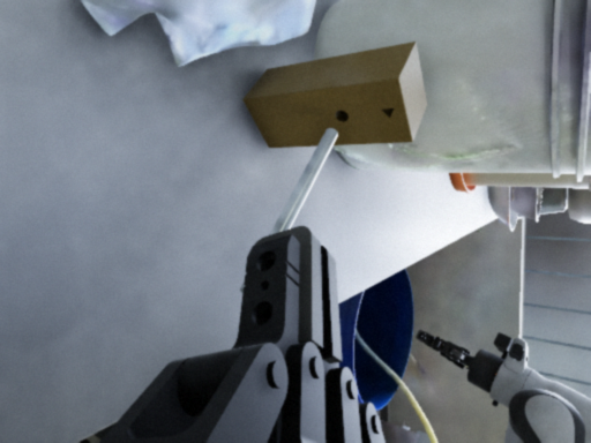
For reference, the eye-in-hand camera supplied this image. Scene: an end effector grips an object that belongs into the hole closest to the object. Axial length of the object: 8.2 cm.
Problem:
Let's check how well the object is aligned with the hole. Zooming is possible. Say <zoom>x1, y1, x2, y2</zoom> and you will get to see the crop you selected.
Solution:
<zoom>260, 90, 380, 210</zoom>
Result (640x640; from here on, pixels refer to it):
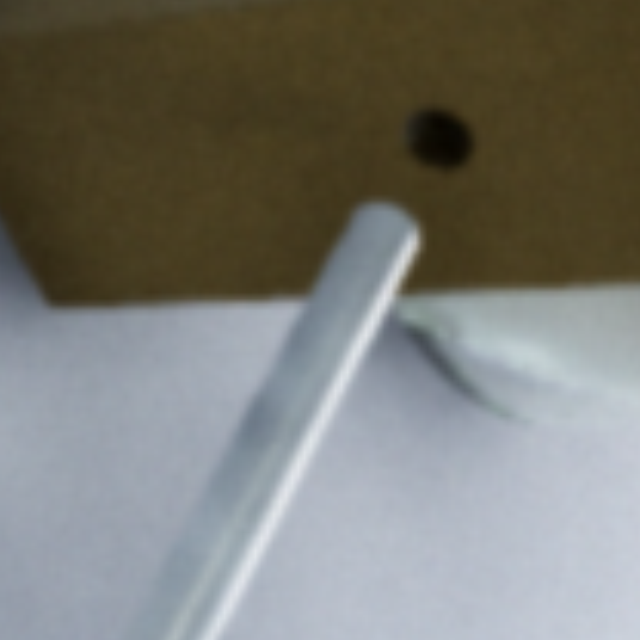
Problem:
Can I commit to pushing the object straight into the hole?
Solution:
Yes. It's lined up and straight, so slide it straight in.
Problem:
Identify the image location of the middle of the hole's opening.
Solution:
(437, 139)
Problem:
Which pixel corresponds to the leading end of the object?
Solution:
(385, 230)
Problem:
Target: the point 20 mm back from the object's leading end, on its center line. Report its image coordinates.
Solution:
(297, 395)
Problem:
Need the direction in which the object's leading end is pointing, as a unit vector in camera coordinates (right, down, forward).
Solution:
[0.39, -0.76, 0.52]
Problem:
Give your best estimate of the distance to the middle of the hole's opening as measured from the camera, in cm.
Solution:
18.1 cm
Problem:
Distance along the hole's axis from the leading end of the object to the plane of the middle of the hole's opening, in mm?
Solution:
11.9 mm
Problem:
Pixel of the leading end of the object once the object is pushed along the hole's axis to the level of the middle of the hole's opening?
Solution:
(434, 142)
